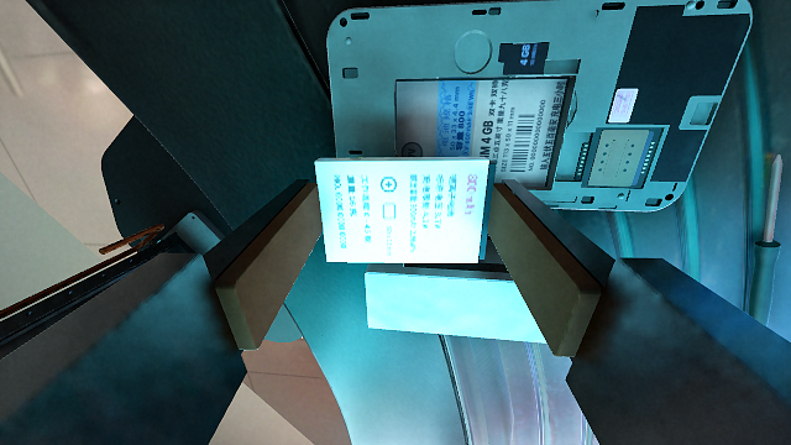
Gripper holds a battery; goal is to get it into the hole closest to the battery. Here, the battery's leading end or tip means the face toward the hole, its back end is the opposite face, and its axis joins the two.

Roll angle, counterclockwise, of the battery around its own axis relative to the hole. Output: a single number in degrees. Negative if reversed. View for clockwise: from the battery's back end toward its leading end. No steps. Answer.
+5

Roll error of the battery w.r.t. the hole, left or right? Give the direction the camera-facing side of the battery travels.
right

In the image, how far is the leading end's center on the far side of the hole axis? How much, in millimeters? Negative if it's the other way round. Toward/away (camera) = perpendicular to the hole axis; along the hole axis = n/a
-6

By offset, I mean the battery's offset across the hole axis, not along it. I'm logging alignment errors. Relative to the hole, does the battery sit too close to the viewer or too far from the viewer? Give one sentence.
It sits too close to the viewer.

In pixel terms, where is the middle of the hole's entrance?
(479, 266)

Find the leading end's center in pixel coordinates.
(404, 259)

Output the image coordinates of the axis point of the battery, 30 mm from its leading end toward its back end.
(403, 169)

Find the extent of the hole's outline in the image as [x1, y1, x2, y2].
[402, 258, 565, 276]

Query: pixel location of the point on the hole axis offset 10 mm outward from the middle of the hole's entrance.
(482, 240)

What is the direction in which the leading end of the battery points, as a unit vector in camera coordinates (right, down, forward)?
[0.02, 0.92, 0.38]

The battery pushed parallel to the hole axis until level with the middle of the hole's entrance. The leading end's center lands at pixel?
(404, 269)

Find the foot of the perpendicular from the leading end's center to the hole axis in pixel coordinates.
(480, 256)

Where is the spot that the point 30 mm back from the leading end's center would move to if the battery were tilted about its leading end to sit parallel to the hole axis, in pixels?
(404, 169)
